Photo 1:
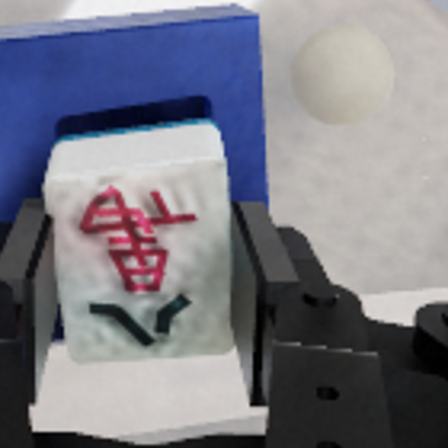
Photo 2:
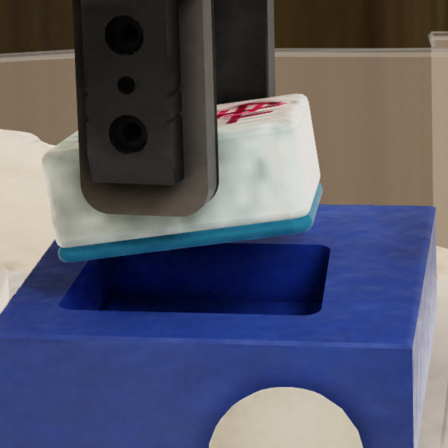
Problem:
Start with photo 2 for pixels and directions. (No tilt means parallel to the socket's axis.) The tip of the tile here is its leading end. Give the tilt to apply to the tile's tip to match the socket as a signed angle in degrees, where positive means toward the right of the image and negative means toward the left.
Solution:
-7°
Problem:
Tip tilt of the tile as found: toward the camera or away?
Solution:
As found, the tip is tilted 8° toward the camera.
